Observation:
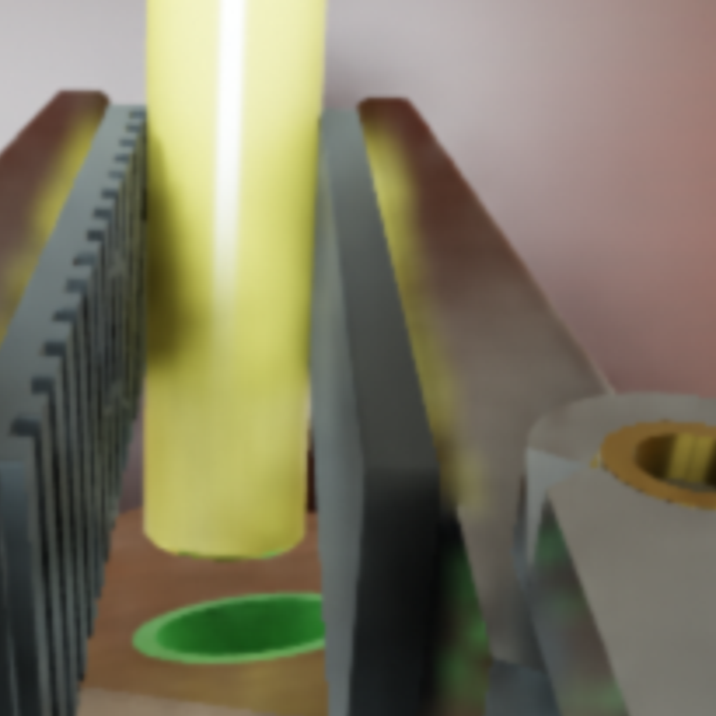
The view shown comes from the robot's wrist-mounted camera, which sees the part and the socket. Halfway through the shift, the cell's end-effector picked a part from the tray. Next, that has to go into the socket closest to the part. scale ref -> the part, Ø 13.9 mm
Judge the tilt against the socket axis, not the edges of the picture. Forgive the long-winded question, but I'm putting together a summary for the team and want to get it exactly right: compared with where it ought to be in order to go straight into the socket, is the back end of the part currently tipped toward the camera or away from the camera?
Toward
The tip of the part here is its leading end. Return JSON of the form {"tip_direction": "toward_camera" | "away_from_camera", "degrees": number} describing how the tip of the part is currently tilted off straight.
{"tip_direction": "away_from_camera", "degrees": 5}
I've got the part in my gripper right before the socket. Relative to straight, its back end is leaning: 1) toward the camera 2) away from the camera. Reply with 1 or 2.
1
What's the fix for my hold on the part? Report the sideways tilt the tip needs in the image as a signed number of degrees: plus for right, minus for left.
8°
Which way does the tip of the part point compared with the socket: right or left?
Left
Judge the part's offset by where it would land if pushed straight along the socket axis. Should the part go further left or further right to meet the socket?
right
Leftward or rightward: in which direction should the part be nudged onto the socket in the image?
Rightward
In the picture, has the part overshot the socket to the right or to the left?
It has overshot to the left.
